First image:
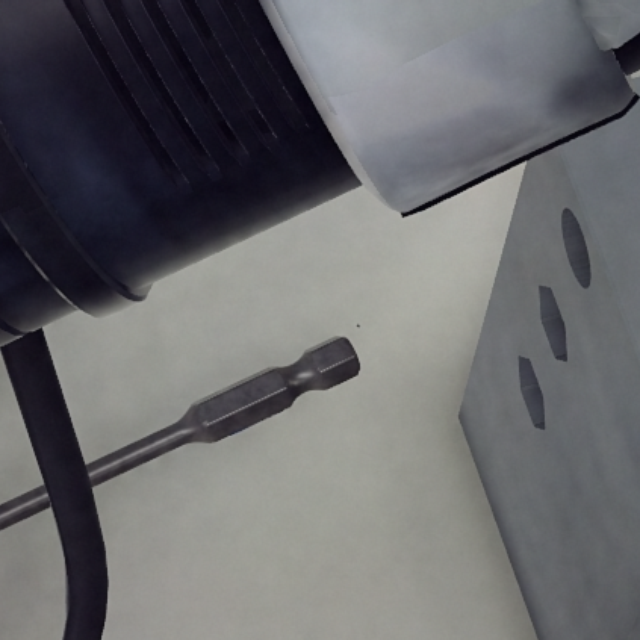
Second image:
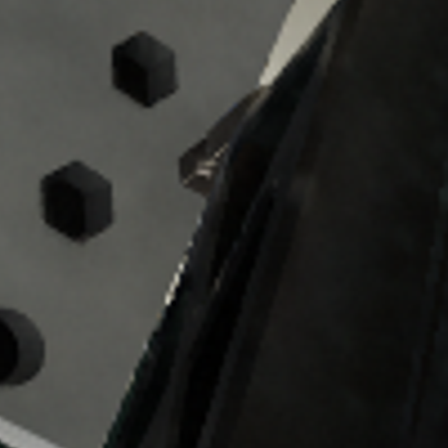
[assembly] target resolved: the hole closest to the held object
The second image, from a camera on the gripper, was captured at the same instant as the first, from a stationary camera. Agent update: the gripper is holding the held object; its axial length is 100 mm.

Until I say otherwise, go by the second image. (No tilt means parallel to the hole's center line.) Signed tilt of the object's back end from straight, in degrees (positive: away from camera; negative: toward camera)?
-4°
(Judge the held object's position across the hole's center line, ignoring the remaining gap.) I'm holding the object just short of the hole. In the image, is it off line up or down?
down
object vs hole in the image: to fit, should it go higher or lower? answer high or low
high
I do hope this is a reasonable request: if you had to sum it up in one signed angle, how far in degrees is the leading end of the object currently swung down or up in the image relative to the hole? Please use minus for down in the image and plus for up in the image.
-9°
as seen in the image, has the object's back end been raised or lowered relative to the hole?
it's been raised.
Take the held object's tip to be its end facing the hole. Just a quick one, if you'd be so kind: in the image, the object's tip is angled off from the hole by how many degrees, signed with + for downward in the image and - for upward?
+9°
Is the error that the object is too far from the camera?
Yes
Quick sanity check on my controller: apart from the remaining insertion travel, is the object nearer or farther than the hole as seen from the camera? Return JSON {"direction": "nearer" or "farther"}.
{"direction": "farther"}
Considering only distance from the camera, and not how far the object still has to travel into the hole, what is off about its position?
It is too far from the camera
